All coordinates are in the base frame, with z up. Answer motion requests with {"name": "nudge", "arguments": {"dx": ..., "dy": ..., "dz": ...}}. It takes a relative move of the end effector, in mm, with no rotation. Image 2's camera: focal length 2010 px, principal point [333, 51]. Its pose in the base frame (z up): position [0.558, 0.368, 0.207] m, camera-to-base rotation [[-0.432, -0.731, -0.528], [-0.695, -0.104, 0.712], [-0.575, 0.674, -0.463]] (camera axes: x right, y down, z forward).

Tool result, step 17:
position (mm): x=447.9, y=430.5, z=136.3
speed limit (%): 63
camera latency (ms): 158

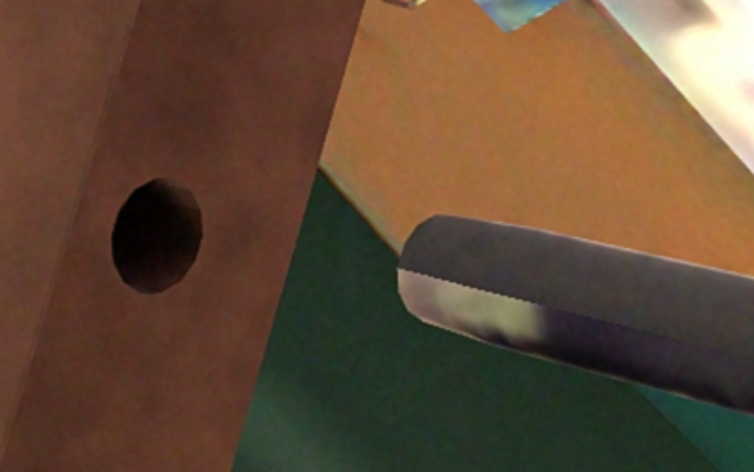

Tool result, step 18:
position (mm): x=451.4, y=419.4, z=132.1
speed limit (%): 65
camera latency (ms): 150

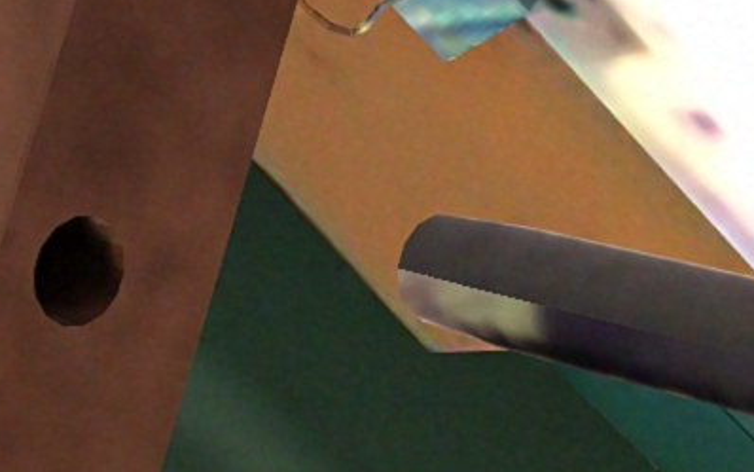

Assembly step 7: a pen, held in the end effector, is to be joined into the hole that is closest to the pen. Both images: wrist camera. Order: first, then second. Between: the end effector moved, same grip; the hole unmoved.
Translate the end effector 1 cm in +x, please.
{"name": "nudge", "arguments": {"dx": 10.0, "dy": 0.0, "dz": 0.0}}
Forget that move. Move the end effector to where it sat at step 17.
{"name": "nudge", "arguments": {"dx": -3.5, "dy": 11.1, "dz": 4.2}}
